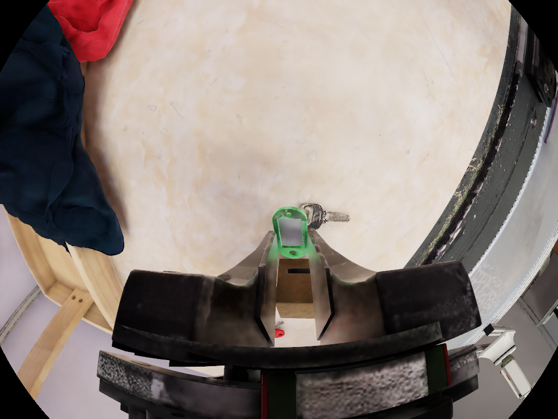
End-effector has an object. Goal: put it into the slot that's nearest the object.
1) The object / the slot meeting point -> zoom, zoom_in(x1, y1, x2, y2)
zoom_in(240, 190, 340, 290)
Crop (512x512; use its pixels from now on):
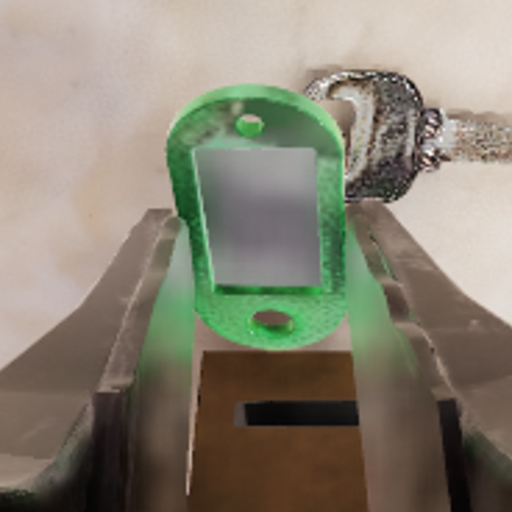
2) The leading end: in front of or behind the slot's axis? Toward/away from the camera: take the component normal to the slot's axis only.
Behind
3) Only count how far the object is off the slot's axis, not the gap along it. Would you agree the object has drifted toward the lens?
No
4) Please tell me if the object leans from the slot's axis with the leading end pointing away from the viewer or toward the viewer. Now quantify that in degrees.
Toward, 4°
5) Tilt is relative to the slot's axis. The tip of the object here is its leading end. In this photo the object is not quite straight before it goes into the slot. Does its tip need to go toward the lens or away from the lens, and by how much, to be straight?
Away from the lens, 4°
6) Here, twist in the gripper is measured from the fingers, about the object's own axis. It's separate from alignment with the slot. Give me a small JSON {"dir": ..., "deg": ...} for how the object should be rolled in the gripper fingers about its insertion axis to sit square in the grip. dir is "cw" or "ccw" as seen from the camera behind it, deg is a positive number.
{"dir": "ccw", "deg": 7}
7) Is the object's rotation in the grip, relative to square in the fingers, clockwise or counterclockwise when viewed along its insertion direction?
Clockwise
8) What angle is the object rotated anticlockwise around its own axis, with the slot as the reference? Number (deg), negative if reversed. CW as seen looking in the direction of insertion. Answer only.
-1
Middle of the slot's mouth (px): (317, 413)
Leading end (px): (274, 343)
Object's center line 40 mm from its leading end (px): (253, 146)
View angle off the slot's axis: 29°
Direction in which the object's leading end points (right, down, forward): [0.11, 0.76, 0.64]
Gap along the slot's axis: 16 mm
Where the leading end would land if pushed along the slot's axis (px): (280, 397)
